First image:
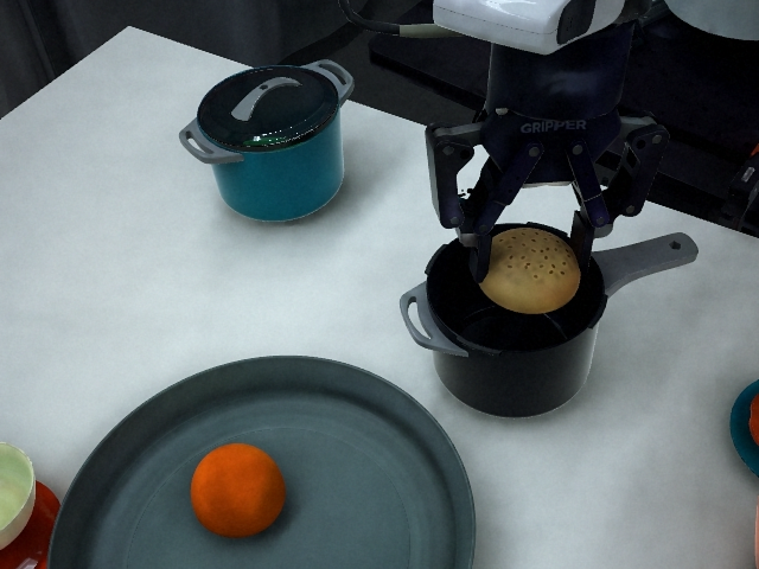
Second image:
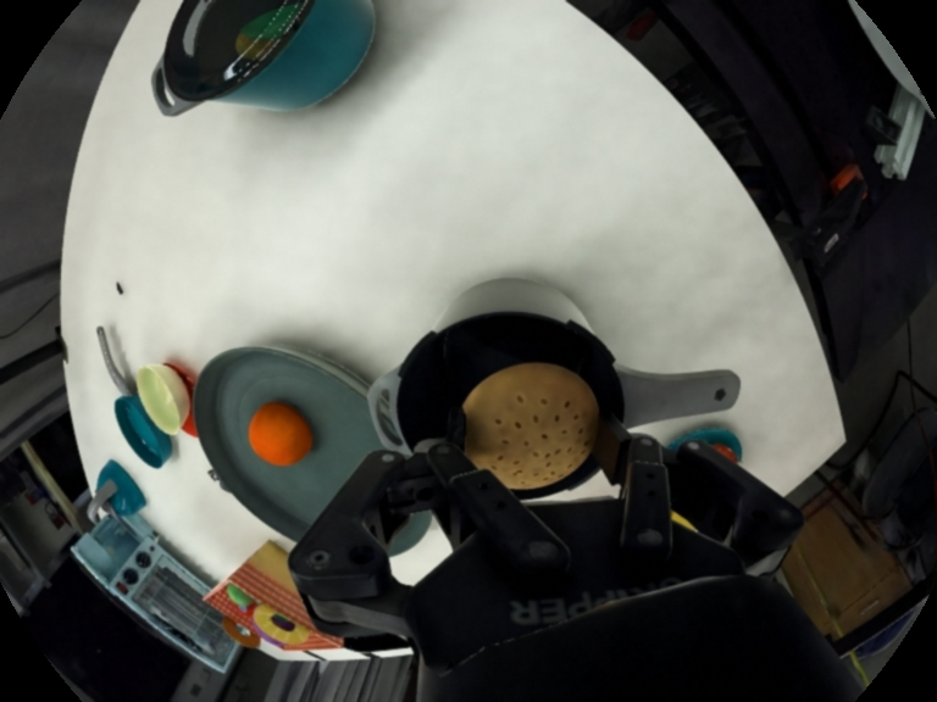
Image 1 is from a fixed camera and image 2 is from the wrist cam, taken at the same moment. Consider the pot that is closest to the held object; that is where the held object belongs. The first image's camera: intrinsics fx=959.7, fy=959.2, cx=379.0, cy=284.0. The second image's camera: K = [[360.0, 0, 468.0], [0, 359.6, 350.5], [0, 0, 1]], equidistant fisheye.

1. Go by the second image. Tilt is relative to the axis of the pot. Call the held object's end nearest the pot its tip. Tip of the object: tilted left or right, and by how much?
Left by 6°
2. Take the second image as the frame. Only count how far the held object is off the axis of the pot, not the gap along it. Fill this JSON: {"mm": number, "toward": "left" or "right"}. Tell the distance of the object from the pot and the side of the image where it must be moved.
{"mm": 8.9, "toward": "left"}
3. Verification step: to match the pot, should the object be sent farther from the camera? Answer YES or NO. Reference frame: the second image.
YES
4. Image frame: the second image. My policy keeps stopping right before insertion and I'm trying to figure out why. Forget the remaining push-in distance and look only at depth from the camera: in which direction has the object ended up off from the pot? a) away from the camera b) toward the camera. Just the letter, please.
b
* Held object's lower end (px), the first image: [527, 275]
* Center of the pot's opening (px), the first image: [514, 284]
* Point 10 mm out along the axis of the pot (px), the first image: [515, 273]
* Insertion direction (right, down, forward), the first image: [0.07, 0.67, 0.73]
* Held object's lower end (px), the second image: [528, 425]
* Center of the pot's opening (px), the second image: [509, 423]
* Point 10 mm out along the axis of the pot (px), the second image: [509, 435]
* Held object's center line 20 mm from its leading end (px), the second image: [533, 452]
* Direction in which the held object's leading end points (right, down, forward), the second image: [0.03, -0.42, 0.91]
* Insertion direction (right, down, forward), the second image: [0.13, -0.41, 0.90]
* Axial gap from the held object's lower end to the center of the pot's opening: 4.0 mm
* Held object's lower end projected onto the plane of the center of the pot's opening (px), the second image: [528, 420]
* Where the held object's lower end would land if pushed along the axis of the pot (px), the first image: [527, 279]
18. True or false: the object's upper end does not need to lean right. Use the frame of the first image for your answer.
true
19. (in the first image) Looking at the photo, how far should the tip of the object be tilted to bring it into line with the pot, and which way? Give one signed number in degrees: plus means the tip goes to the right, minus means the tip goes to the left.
5°
